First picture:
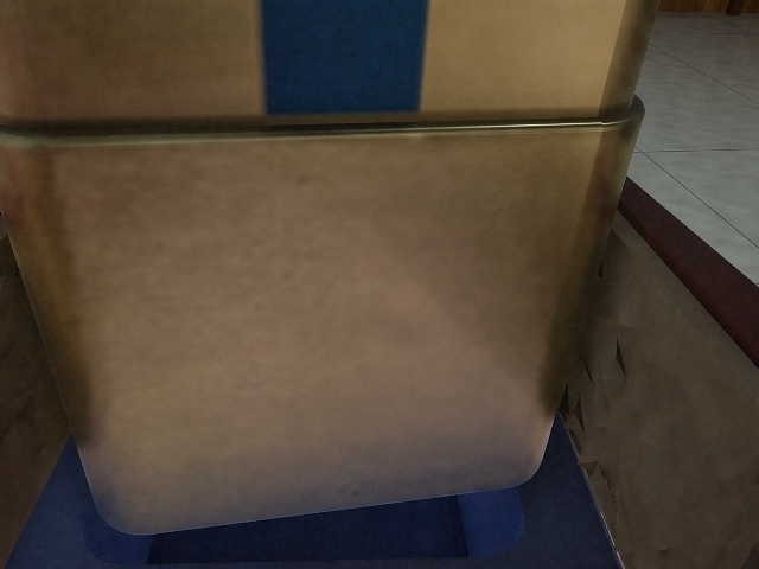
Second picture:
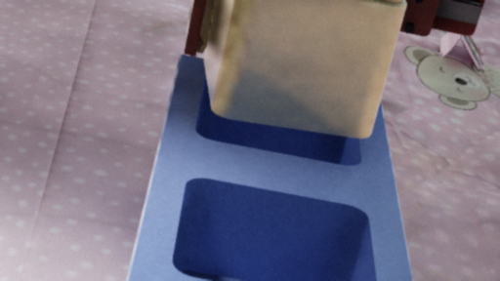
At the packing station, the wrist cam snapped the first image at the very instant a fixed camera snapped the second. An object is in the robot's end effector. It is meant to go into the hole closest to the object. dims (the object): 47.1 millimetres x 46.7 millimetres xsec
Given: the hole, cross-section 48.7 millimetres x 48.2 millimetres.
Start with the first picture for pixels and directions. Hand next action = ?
Twist the object 7 degrees clockwise, as seen from its top. Then slide it straight in.

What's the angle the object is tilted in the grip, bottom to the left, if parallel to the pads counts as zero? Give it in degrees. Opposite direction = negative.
0

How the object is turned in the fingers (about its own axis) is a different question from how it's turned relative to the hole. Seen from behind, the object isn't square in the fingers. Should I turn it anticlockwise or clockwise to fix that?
clockwise
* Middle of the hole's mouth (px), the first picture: (312, 396)
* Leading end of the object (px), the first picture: (312, 356)
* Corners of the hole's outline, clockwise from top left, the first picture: (162, 289), (462, 293), (535, 555), (65, 566)
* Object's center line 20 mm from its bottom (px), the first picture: (311, 220)
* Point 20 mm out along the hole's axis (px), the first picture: (312, 272)
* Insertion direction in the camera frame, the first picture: [-0.06, 0.82, 0.57]
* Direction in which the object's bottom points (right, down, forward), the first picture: [-0.05, 0.81, 0.59]
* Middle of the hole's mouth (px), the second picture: (279, 117)
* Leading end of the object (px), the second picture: (284, 96)
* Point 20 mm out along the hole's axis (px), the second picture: (293, 57)
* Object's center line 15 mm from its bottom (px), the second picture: (295, 50)
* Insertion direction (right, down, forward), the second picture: [-0.19, 0.88, 0.43]
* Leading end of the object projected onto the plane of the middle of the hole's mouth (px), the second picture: (279, 117)
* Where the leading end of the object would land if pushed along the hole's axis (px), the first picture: (312, 396)
